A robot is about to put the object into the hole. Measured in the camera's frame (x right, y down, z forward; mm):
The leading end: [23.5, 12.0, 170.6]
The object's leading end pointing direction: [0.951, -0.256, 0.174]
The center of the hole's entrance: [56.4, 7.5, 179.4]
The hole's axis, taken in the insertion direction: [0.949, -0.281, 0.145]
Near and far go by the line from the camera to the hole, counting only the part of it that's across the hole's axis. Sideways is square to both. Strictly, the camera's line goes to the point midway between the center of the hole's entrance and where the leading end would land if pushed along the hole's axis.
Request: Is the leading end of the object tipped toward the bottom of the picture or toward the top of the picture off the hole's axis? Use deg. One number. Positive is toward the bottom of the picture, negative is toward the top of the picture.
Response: 1
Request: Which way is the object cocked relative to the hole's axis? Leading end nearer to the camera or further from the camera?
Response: further
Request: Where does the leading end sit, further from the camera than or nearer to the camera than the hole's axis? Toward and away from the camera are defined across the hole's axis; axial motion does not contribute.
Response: nearer
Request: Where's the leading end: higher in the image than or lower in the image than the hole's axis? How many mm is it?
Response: 5 mm higher
